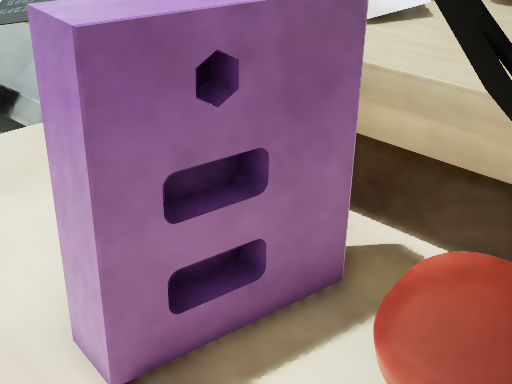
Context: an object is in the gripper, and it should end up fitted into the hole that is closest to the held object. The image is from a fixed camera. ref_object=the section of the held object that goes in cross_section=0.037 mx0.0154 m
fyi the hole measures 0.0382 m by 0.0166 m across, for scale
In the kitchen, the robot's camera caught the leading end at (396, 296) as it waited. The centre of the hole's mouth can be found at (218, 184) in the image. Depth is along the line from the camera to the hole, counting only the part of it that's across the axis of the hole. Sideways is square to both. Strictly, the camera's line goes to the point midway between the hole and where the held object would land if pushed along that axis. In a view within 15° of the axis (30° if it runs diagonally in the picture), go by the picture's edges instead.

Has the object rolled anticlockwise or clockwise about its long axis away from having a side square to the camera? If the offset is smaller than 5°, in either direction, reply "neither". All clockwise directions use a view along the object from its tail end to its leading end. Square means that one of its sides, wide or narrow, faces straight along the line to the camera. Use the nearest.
Clockwise
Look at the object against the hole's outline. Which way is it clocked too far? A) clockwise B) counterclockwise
B
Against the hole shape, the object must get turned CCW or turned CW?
CW
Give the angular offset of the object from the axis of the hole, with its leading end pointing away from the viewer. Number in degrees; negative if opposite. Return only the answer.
-6.6
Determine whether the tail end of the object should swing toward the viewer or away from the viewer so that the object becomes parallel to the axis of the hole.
Toward
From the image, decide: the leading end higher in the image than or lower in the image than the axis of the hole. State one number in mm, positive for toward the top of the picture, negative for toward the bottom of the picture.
0.2
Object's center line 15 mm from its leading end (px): (455, 330)
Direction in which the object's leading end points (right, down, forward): [-0.69, -0.38, 0.61]
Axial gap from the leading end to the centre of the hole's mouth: 69.5 mm
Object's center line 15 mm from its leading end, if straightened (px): (450, 331)
